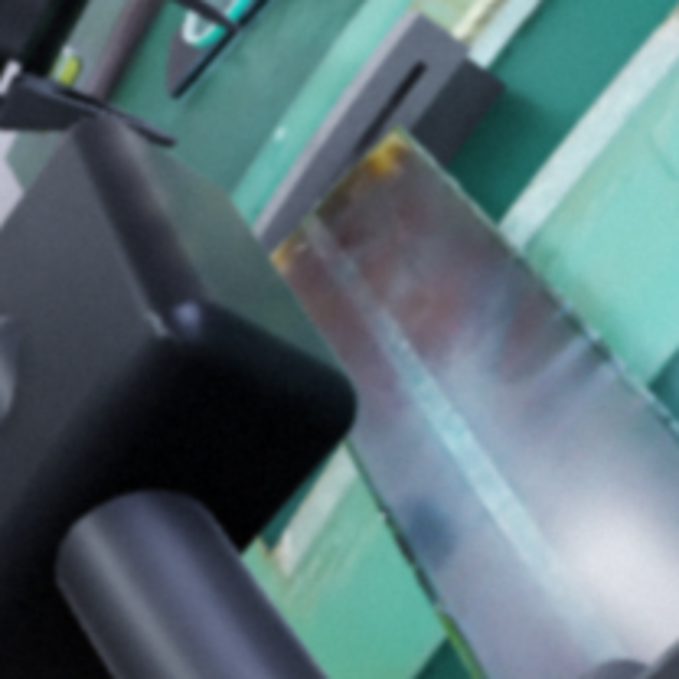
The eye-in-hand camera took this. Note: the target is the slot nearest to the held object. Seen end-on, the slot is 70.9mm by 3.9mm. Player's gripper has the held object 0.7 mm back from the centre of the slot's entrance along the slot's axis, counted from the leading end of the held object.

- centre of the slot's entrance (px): (360, 148)
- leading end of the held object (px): (326, 200)
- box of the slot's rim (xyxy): [296, 60, 428, 237]
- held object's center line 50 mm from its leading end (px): (374, 269)
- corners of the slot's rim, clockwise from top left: (418, 60), (428, 66), (305, 237), (296, 231)
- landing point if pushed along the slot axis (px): (326, 200)
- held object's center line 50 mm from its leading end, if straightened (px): (335, 233)
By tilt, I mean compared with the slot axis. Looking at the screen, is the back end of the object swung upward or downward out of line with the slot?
downward
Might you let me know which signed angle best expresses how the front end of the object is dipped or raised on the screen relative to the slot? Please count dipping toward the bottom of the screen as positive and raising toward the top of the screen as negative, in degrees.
-15.9°
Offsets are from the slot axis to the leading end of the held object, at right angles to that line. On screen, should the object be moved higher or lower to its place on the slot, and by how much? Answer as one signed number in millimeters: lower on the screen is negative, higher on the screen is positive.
+16 mm
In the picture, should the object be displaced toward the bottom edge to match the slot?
No
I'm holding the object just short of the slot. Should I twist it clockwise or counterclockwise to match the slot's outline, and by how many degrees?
Counterclockwise, 9.6 degrees.
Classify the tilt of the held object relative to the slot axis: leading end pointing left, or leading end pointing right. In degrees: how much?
left, 12.3 degrees
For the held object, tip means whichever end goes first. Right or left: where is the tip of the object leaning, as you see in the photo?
left
